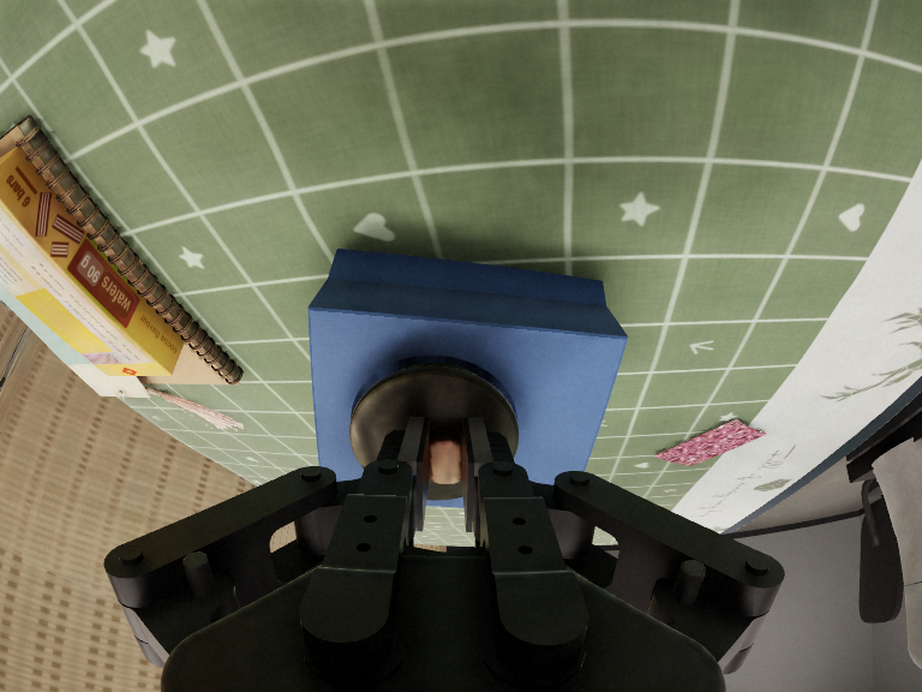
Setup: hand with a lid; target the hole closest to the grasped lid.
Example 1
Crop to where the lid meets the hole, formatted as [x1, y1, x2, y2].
[270, 290, 580, 600]
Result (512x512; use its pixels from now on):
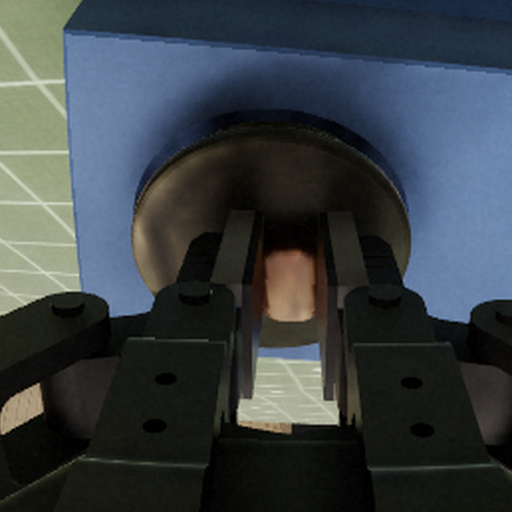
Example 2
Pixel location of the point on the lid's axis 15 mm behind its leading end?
(270, 257)
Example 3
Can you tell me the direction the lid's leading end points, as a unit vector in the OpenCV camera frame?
[-0.02, -0.48, 0.88]
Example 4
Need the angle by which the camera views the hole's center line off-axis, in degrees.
38
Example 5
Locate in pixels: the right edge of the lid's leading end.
(381, 218)
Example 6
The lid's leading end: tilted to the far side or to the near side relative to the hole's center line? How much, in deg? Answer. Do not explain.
0 degrees
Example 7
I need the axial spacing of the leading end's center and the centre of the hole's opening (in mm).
0.3
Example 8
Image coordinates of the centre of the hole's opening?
(270, 229)
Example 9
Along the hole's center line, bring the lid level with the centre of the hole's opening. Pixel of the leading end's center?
(272, 213)
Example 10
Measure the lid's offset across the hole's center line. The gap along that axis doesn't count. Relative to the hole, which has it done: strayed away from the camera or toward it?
toward
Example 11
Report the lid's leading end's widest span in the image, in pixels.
218
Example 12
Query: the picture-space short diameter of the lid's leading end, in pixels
173
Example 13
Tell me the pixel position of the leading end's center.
(272, 213)
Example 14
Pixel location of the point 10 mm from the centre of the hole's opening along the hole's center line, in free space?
(269, 257)
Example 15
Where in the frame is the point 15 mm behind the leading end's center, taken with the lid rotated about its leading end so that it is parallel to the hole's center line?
(270, 257)
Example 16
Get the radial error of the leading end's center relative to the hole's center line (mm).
4.7
